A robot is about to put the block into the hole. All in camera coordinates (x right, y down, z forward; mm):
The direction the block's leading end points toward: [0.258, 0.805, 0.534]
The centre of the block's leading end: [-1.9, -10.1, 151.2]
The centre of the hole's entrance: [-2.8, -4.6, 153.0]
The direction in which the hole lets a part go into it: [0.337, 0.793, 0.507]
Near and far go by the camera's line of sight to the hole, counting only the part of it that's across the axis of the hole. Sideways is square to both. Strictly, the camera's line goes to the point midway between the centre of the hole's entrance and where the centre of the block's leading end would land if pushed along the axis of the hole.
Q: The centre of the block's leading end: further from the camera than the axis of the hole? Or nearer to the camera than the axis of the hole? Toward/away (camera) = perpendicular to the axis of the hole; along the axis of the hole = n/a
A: Further

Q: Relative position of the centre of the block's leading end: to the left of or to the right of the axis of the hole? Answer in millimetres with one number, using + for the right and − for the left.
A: +3

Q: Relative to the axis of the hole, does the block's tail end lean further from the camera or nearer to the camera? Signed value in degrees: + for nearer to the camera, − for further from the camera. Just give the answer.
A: +2

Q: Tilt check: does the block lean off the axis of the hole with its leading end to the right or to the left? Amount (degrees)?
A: Left, 4°
